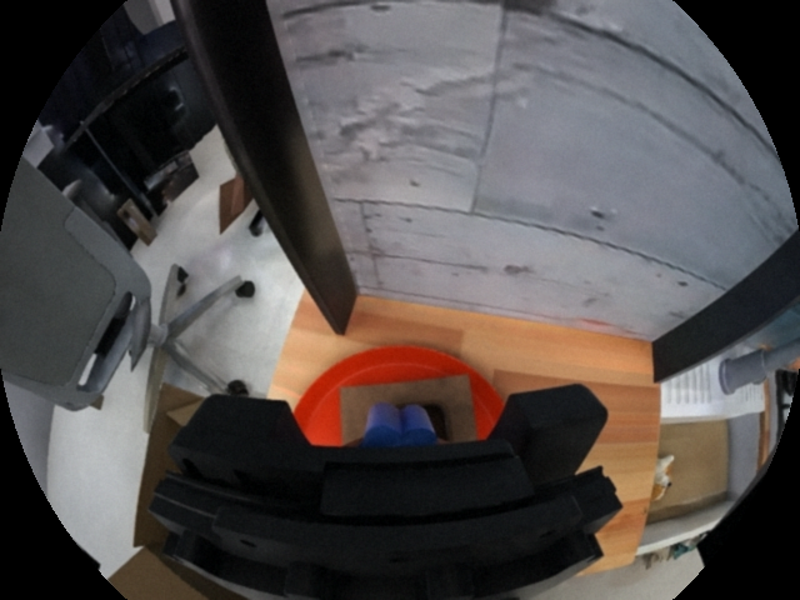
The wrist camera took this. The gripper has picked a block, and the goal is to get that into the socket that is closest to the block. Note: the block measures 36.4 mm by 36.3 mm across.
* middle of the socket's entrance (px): (421, 431)
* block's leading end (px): (396, 430)
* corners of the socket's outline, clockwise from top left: (391, 407), (445, 401), (451, 453), (396, 459)
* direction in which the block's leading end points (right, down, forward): [-0.04, 0.08, 1.00]
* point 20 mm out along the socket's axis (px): (421, 431)

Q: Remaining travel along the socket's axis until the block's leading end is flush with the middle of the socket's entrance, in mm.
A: Unclear when looking along the axis: about 6 to 27 mm. A side view would settle it.
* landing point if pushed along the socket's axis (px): (399, 430)

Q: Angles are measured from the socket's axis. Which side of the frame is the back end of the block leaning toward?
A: Right

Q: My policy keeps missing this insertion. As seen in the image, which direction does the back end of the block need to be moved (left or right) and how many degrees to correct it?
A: Left, 6 degrees

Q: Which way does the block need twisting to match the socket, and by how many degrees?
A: Counterclockwise, 11°

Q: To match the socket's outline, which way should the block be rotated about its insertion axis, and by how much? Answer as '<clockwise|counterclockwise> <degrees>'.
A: counterclockwise 11

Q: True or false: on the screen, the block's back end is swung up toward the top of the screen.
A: False

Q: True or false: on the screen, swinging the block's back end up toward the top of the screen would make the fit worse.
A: False
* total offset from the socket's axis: 15.0 mm
